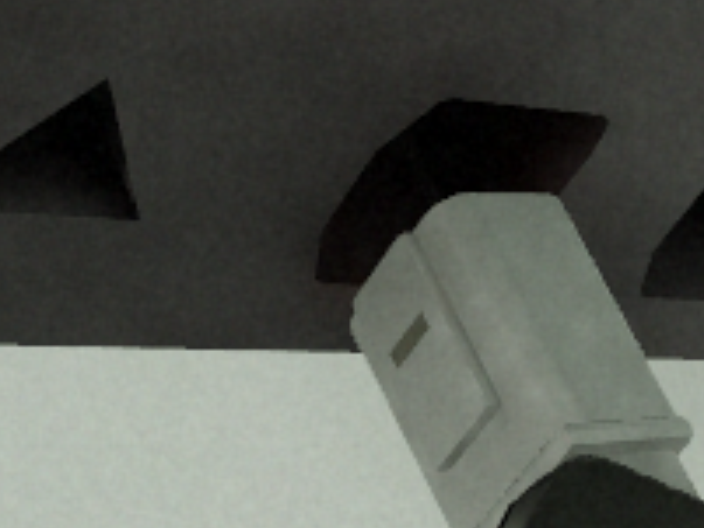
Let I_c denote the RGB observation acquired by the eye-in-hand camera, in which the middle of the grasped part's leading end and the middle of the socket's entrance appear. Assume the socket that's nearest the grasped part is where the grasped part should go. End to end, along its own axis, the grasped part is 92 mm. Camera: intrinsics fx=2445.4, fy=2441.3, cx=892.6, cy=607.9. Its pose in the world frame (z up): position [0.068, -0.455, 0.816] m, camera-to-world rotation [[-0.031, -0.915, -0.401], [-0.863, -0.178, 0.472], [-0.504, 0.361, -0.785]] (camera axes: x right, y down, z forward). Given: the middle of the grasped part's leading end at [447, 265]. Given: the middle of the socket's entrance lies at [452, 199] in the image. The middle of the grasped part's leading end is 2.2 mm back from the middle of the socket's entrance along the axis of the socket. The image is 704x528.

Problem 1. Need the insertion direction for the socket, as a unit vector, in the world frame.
[0.65, 0.67, -0.37]
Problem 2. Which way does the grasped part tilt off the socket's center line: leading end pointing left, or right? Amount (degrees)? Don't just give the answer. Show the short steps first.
Leading end at [447, 265]
10 mm back along its center line: [535, 434]
If it were straight, that would be at [523, 436]
The difference has a component of 11.6 px right
At about 21.63 px/mm, that's 11.6 / 21.63 = 0.5 mm
Its back end leans asin(0.5 / 10) = 3° that way, so its leading end points left
So: 3 degrees left
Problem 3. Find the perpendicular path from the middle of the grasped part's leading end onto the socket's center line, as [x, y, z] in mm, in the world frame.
[1.6, -1.5, 0.0]
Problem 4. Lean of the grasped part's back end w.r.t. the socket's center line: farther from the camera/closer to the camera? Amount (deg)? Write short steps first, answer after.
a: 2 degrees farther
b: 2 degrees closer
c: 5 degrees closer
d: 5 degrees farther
Leading end at [447, 265]
10 mm back along its center line: [535, 434]
If it were straight, that would be at [523, 436]
The difference has a component of 4.0 px farther from the camera
At about 9.95 px/mm, that's 4.0 / 9.95 = 0.4 mm
Its back end leans asin(0.4 / 10) = 2° that way, so its leading end points closer to the camera
So: a
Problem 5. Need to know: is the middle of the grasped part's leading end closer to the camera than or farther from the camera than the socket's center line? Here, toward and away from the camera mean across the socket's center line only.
farther
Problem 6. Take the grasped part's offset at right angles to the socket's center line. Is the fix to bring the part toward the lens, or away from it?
Toward the lens, 1.6 mm.
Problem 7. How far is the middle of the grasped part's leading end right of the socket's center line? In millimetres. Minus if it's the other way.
-1.5
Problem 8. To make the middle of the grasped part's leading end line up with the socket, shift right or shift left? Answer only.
right
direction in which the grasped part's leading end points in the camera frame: [-0.46, -0.83, 0.30]
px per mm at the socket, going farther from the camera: 11.7
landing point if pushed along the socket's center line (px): [431, 228]
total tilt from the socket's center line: 4 degrees
